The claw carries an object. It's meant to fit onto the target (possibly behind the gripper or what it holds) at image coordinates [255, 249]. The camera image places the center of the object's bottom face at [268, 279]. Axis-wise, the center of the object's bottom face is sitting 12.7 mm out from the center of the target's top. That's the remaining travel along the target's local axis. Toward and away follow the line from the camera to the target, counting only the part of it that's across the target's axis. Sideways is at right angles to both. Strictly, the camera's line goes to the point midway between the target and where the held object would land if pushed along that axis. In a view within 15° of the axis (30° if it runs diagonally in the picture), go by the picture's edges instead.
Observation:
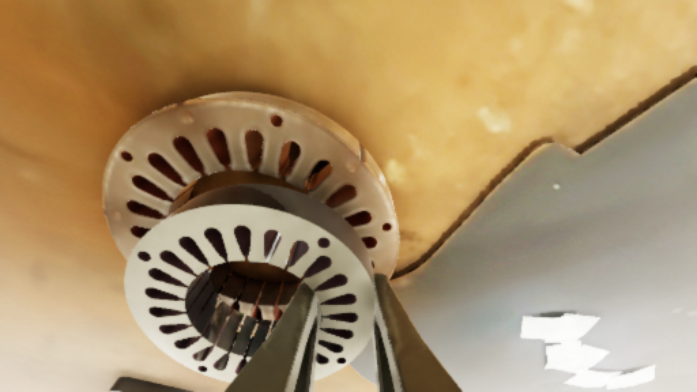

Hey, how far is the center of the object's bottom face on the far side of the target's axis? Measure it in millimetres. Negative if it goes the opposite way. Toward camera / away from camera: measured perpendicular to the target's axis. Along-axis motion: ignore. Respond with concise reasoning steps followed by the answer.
Leading end at [268, 279], target at [255, 249]
Gap along the axis ≈ 12.7 mm
Pushed straight on, it lands at [277, 258]
Its miss has a component of 1.3 px to the far side
Scale that way ≈ 1.61 px/mm
Offset = 1.3 / 1.61 = 0.8 mm
Final answer: +0.8

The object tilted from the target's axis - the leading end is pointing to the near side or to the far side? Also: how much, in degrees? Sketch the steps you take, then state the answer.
If it were straight, the object would be seen about 50° from end-on
It's seen about 46° from end-on
Its back end leans 50 - 46 = 4° to the near side, so its leading end points to the far side
Final answer: far side, 4 deg

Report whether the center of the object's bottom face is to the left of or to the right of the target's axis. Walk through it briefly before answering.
Leading end at [268, 279], target at [255, 249]
Gap along the axis ≈ 12.7 mm
Pushed straight on, it lands at [277, 258]
Its miss has a component of 23.4 px right
Scale that way ≈ 2.23 px/mm
Offset = 23.4 / 2.23 = 10.5 mm
Final answer: right
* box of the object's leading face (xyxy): [159, 182, 372, 348]
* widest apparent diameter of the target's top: 308 px
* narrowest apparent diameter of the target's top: 227 px
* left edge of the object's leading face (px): [160, 240]
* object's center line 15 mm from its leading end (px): [257, 309]
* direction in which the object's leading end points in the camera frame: [0.00, -0.42, 0.91]
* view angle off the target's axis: 45 deg
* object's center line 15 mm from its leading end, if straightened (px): [256, 311]
